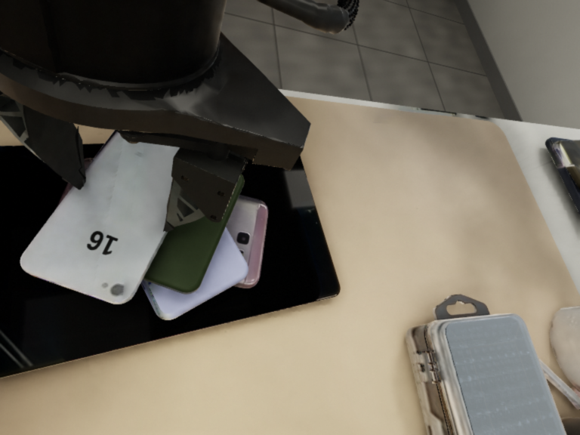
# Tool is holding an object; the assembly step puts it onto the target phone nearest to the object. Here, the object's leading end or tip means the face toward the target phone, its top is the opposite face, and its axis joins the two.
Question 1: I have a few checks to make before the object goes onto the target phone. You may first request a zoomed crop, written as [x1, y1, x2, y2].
[0, 20, 360, 380]
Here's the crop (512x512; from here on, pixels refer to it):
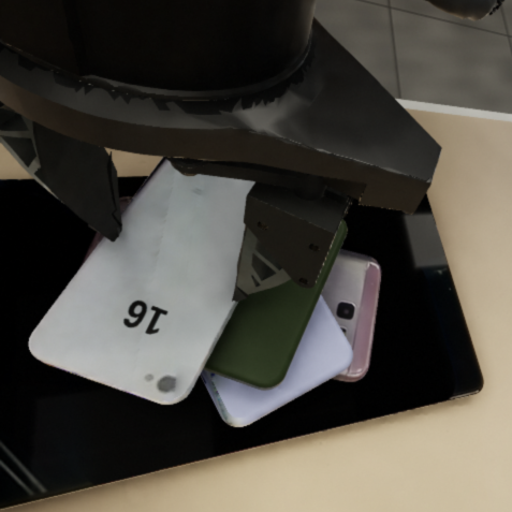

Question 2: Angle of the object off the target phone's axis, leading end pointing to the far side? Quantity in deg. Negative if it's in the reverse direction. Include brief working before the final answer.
If it were straight, the object would be seen about 25° from end-on
It's seen about 24° from end-on
Its top leans 25 - 24 = 1° to the near side, so its leading end points to the far side
=> 1

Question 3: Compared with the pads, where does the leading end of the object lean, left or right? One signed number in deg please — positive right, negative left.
0

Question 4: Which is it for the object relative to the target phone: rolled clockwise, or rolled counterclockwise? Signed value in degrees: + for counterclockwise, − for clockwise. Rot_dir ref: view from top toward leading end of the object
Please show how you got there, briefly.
Across its leading end, its midline runs from (113, 237) to (244, 291)
Matched to the target phone, that would run from (112, 238) to (244, 290)
So it's rolled about 0°
=> 0

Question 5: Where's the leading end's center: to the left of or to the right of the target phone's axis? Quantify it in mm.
Left, 30.4 mm

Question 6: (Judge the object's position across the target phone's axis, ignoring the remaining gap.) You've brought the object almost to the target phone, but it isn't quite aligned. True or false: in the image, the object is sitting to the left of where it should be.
True
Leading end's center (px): (180, 265)
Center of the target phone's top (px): (253, 270)
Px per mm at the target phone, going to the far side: 1.9
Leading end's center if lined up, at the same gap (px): (253, 267)
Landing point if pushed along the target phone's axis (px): (180, 268)
